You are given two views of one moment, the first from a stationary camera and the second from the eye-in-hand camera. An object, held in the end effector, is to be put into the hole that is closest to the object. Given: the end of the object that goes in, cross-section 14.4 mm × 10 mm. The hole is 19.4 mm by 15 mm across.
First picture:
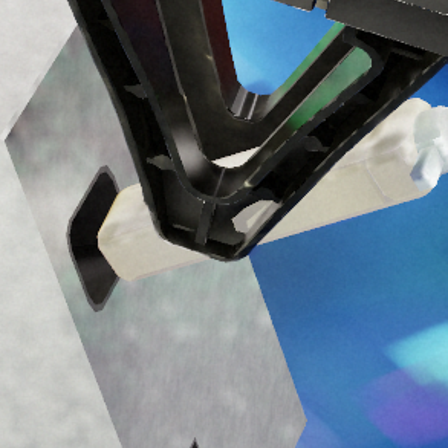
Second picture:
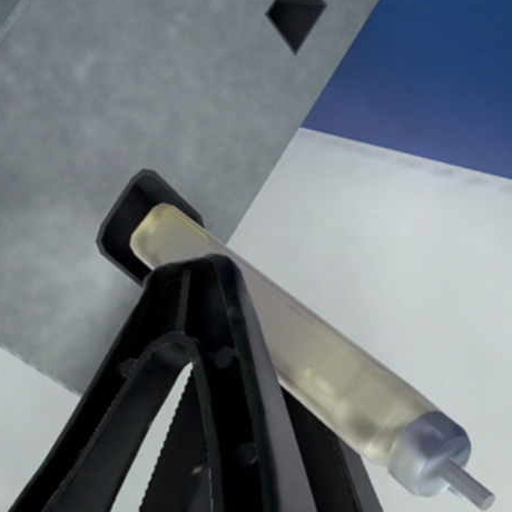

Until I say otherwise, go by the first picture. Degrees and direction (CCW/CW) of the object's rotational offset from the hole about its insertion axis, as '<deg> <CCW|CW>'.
3 CCW
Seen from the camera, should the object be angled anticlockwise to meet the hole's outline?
No
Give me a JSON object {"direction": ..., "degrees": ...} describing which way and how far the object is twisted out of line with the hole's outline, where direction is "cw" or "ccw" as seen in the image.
{"direction": "ccw", "degrees": 3}
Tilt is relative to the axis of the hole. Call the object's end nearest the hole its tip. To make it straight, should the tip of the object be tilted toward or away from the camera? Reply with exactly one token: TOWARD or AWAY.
TOWARD
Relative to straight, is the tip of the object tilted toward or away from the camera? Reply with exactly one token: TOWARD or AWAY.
AWAY
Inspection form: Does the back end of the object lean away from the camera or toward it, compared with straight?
The back end leans 7° toward the camera.
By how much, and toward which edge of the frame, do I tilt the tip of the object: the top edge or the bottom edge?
10° toward the top edge
